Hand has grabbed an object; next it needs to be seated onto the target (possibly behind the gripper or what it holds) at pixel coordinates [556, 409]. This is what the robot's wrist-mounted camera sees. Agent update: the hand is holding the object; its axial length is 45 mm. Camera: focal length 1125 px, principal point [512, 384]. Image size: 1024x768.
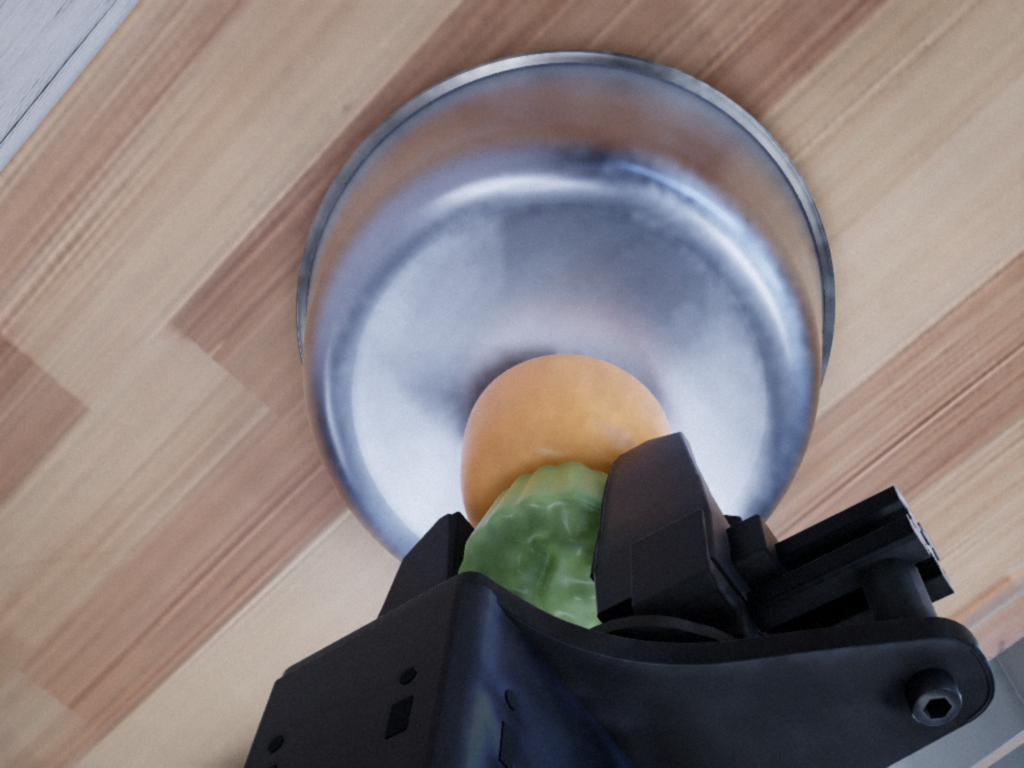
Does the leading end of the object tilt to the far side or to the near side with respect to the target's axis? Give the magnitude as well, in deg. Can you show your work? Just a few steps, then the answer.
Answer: Leading end at [567, 441]
30 mm back along its center line: [566, 540]
If it were straight, that would be at [564, 518]
The difference has a component of 22.2 px to the far side
At about 5.58 px/mm, that's 22.2 / 5.58 = 4.0 mm
Its rear end leans asin(4.0 / 30) = 8° that way, so its leading end points to the near side
So: 8 degrees to the near side

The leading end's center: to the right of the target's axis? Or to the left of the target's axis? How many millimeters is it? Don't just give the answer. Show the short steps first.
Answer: Leading end at [567, 441], target at [556, 409]
Gap along the axis ≈ 3.8 mm
Pushed straight on, it lands at [568, 433]
Its miss has a component of 12.9 px right
Scale that way ≈ 5.4 px/mm
Offset = 12.9 / 5.4 = 2.4 mm
So: 2.4 mm right

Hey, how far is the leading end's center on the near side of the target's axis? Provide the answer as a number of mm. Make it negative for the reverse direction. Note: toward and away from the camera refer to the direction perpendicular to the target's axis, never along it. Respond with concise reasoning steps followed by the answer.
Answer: Leading end at [567, 441], target at [556, 409]
Gap along the axis ≈ 3.8 mm
Pushed straight on, it lands at [568, 433]
Its miss has a component of 22.9 px to the far side
Scale that way ≈ 4.97 px/mm
Offset = 22.9 / 4.97 = 4.6 mm
So: -4.6

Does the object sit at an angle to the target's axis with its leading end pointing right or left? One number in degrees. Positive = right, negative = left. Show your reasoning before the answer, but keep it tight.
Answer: Leading end at [567, 441]
30 mm back along its center line: [566, 540]
If it were straight, that would be at [564, 518]
The difference has a component of 3.1 px right
At about 6.31 px/mm, that's 3.1 / 6.31 = 0.5 mm
Its rear end leans asin(0.5 / 30) = 1° that way, so its leading end points left
So: -1
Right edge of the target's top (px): [792, 422]
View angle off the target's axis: 22 degrees
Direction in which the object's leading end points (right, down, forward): [0.05, -0.48, 0.88]
